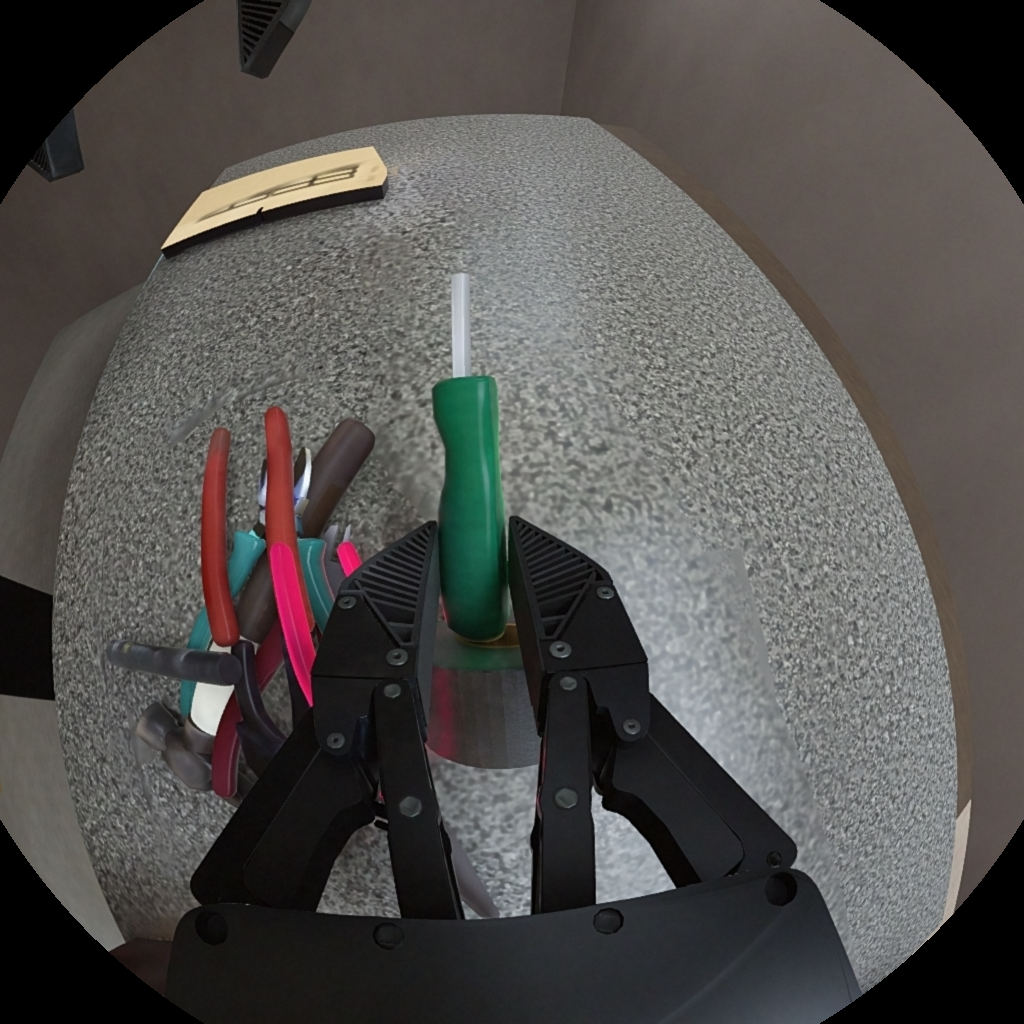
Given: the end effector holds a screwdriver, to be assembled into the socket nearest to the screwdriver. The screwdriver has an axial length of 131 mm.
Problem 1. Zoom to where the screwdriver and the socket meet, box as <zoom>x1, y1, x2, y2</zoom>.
<zoom>350, 360, 710, 720</zoom>
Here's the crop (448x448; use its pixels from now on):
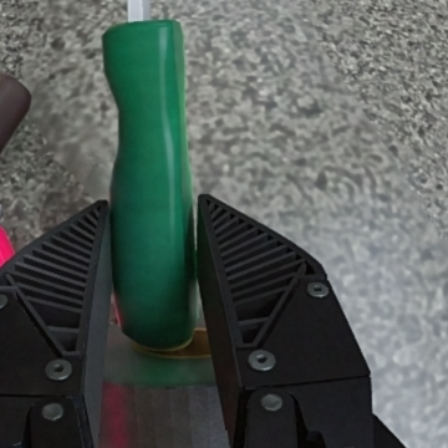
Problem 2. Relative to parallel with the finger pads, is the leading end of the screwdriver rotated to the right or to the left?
Right
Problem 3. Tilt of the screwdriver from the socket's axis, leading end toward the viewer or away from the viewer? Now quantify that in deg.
Away, 13.2 deg
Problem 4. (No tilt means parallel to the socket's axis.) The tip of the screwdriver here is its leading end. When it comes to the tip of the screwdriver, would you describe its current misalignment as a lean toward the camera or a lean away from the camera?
Away
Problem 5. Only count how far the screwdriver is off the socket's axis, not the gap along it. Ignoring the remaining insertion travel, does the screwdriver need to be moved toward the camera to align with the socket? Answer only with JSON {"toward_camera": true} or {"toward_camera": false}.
{"toward_camera": false}
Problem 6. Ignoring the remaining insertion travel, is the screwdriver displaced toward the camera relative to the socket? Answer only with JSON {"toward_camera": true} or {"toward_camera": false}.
{"toward_camera": true}
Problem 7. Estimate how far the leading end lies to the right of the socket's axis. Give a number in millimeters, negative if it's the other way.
-7.1
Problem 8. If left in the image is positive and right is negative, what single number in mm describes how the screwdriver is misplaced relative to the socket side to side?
+7.1 mm
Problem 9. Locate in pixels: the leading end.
[163, 342]
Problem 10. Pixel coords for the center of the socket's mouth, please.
[186, 342]
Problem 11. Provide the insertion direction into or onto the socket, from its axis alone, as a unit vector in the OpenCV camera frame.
[0.06, 1.00, 0.02]
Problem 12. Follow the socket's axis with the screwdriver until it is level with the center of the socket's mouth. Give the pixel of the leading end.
[164, 347]
